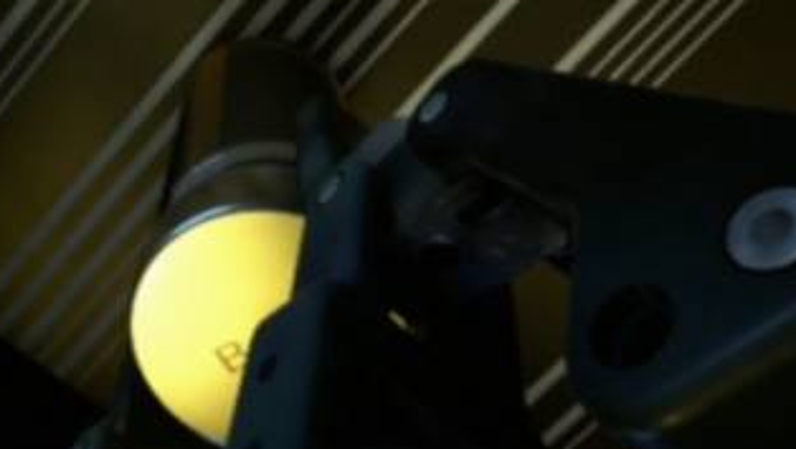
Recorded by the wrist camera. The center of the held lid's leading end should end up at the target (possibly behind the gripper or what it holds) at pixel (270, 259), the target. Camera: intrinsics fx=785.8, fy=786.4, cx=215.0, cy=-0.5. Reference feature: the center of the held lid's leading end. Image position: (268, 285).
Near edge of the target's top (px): (265, 148)
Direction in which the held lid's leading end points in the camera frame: [0.09, -0.22, 0.97]
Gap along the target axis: 8.6 mm
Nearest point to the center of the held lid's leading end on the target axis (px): (272, 286)
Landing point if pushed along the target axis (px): (267, 257)

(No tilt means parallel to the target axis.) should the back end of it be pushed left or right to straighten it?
right

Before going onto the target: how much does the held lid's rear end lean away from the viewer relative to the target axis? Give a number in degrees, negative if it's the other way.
0

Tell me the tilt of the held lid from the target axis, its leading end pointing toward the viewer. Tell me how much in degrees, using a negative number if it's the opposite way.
0
